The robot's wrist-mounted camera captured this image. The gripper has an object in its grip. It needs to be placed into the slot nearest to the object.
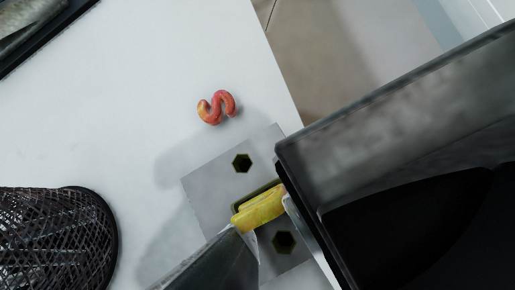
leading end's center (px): (264, 200)
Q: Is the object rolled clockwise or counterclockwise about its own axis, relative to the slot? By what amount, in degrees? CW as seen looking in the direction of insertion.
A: clockwise, 1 degree
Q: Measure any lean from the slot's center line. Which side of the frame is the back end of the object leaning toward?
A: Right
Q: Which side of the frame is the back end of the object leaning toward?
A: Right
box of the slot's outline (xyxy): [232, 176, 292, 224]
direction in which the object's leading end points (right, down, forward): [0.13, -0.01, 0.99]
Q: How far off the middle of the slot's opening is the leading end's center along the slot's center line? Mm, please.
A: Hard to tell from nearly end-on: probably 0 to 8 mm. A side view would settle it.
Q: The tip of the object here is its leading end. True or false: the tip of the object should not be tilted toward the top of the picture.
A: True
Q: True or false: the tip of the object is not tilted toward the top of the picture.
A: False
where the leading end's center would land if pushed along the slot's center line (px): (265, 200)
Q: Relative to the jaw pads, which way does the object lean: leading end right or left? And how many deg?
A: right, 1 degree
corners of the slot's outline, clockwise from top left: (232, 204), (281, 176), (292, 196), (241, 224)
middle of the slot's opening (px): (261, 200)
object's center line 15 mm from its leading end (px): (260, 209)
